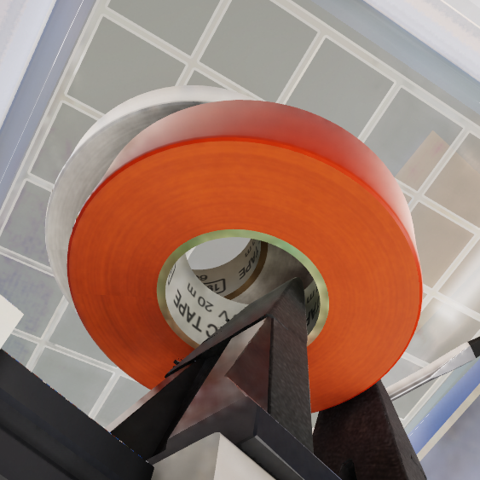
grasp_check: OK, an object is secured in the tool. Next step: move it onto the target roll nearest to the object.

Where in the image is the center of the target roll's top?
(197, 247)
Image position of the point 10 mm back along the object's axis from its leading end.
(247, 277)
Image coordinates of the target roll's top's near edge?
(183, 99)
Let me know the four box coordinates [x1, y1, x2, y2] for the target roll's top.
[44, 101, 340, 364]
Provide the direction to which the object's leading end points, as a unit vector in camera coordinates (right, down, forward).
[0.07, -0.56, 0.82]
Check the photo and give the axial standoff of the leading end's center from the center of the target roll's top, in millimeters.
11 mm
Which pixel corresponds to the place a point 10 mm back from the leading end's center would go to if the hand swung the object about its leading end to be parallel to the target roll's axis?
(256, 272)
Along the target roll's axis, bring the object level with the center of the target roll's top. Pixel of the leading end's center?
(249, 231)
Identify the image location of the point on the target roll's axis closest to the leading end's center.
(197, 268)
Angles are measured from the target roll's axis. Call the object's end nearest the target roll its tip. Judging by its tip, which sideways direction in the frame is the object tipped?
Right
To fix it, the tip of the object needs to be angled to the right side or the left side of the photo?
It needs to be angled to the left side.
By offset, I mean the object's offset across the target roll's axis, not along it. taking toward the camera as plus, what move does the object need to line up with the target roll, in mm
-4 mm
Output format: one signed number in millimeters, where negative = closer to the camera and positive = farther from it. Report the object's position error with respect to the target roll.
-4
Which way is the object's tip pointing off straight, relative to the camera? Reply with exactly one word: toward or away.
toward
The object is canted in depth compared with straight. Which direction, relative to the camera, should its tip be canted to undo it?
Away from the camera
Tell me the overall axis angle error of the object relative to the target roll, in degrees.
14°
